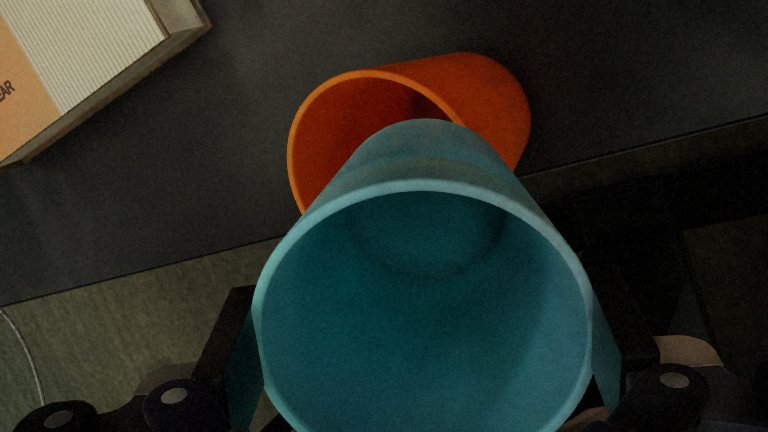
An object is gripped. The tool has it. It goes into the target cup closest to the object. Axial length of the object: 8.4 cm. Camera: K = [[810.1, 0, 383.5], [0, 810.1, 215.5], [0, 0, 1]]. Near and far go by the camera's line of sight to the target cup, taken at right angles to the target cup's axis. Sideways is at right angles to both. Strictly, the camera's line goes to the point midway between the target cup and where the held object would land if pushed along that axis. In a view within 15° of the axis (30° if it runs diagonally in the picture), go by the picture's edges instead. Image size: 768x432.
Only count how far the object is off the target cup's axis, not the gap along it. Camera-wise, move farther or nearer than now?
Farther

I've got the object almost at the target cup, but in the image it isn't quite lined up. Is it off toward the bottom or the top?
bottom

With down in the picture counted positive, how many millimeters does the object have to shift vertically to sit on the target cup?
-14 mm

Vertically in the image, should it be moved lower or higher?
Higher

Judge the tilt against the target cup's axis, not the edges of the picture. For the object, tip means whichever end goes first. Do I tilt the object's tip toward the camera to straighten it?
Yes.

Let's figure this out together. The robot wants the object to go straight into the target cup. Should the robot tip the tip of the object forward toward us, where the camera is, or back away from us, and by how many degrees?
Forward toward us, 19 degrees.

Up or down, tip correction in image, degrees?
Down 16°

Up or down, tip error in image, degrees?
Up 16°
